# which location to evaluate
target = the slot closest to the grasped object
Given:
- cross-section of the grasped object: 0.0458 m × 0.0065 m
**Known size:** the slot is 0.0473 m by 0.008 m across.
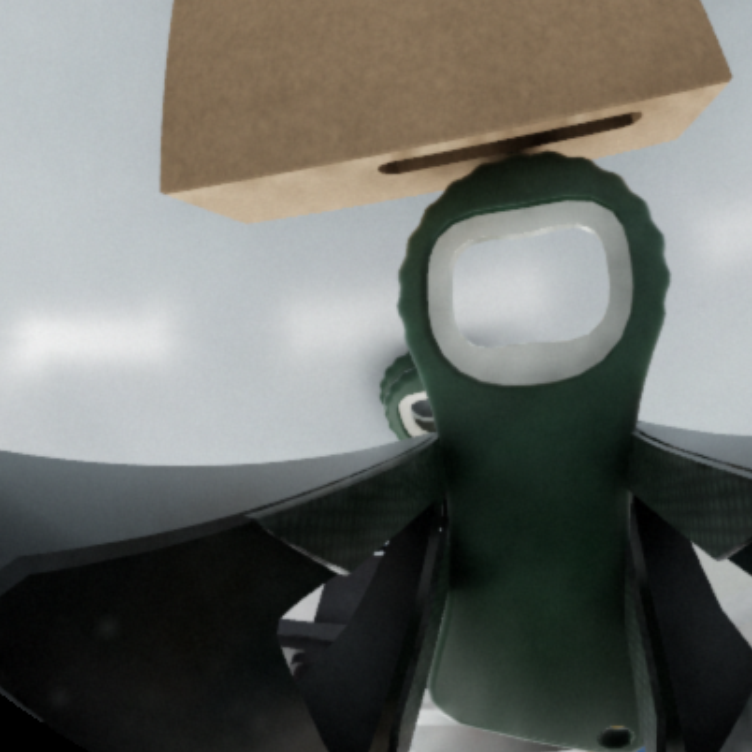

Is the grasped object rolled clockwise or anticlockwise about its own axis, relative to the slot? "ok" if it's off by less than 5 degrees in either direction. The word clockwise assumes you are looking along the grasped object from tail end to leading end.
anticlockwise
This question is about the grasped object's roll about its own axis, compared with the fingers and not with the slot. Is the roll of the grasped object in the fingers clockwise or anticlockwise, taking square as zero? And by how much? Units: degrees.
anticlockwise, 14 degrees
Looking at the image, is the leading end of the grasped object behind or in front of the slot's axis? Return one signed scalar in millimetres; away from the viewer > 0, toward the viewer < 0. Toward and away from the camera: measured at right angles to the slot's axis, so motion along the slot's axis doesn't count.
4.6
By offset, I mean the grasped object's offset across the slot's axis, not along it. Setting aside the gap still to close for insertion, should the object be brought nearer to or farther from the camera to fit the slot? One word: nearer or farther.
nearer
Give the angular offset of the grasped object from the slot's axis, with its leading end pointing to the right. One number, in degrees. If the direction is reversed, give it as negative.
5
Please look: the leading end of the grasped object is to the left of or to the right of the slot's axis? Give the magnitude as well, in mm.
right, 0.1 mm
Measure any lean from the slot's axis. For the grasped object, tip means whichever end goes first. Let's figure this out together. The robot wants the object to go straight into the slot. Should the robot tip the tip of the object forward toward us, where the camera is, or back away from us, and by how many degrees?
Forward toward us, 12 degrees.
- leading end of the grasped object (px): (515, 155)
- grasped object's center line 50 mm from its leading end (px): (540, 446)
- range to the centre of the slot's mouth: 8.7 cm
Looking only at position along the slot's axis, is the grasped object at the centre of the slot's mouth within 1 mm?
yes
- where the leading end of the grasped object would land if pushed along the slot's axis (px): (514, 151)
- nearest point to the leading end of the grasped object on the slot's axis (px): (513, 148)
